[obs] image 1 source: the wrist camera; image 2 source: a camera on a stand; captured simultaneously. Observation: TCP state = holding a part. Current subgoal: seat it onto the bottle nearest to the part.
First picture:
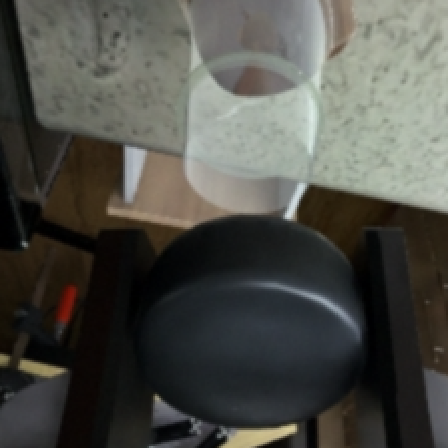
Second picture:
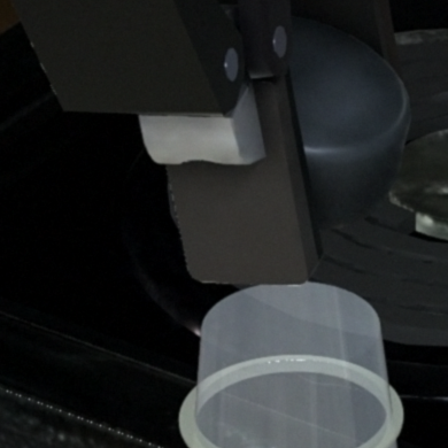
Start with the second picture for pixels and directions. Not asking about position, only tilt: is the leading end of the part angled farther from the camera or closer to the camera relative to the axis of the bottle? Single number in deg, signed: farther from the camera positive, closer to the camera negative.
7.6
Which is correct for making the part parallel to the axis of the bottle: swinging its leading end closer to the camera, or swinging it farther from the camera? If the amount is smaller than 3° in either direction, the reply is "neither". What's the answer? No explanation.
Closer
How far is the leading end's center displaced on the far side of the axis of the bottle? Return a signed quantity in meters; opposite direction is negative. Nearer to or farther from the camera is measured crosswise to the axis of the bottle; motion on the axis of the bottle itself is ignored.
-0.003
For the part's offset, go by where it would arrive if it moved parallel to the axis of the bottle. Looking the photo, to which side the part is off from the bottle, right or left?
Left
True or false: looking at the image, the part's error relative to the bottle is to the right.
False
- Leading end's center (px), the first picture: [253, 301]
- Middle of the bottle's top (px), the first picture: [248, 172]
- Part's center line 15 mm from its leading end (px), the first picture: [250, 362]
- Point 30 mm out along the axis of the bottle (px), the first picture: [239, 278]
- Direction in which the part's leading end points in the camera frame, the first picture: [-0.01, -0.60, 0.80]
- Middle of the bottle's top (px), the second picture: [290, 325]
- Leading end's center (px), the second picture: [277, 155]
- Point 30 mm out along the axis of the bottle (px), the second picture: [285, 173]
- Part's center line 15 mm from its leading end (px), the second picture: [299, 84]
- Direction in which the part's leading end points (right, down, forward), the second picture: [-0.25, 0.74, 0.62]
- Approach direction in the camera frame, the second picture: [0.02, 0.84, 0.54]
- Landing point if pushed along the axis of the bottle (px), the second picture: [283, 333]
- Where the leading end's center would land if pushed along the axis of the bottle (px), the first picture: [260, 173]
